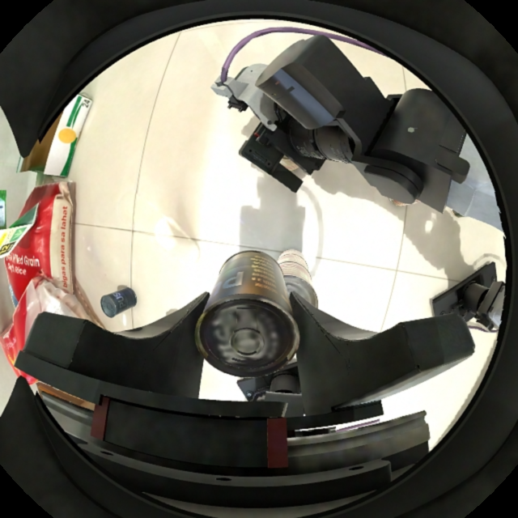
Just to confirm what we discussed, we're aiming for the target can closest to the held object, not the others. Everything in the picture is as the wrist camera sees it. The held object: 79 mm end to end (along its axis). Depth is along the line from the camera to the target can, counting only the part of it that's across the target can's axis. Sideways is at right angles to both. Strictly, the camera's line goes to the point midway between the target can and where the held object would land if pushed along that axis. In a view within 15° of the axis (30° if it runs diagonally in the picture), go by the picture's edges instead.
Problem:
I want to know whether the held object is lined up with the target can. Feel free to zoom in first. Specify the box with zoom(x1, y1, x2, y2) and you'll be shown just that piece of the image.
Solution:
zoom(150, 170, 350, 370)
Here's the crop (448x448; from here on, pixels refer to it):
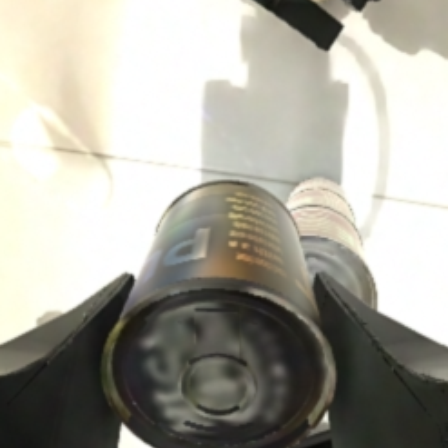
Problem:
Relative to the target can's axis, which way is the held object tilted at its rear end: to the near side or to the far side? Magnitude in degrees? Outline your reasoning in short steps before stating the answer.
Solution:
If it were straight, the held object would be seen about 17° from end-on
It's seen about 24° from end-on
Its rear end leans 24 - 17 = 7° to the far side, so its leading end points to the near side
=> Far side, 7°
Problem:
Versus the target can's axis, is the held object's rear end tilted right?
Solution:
Yes
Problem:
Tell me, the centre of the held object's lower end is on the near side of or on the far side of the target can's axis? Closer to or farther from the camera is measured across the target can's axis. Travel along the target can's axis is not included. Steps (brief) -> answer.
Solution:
Leading end at [227, 250], target can at [307, 304]
Gap along the axis ≈ 8.3 mm
Pushed straight on, it lands at [231, 245]
Its miss has a component of 26.4 px to the near side
Scale that way ≈ 2.51 px/mm
Offset = 26.4 / 2.51 = 10.5 mm
=> Near side
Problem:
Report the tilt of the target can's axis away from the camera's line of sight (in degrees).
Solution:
19°
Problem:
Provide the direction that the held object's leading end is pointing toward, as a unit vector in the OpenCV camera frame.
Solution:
[-0.01, -0.31, 0.95]
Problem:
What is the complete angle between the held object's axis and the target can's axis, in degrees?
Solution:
14°
